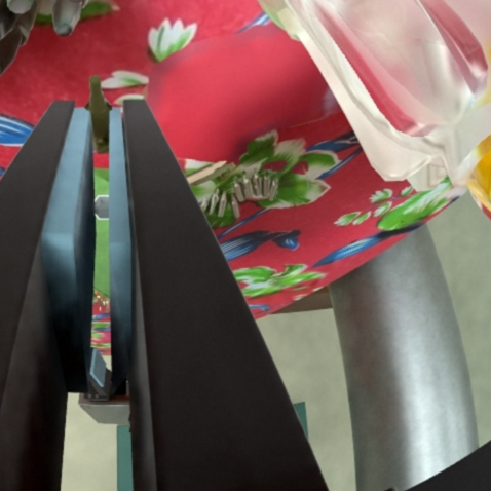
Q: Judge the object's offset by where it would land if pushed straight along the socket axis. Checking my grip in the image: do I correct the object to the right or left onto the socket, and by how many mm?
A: Left, 1.8 mm

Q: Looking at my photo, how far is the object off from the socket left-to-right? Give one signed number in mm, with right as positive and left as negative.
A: +1.8 mm

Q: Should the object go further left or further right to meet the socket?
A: left

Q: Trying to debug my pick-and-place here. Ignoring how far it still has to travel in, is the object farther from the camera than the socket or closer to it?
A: Closer

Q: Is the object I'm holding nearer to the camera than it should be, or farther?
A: It's nearer than it should be.
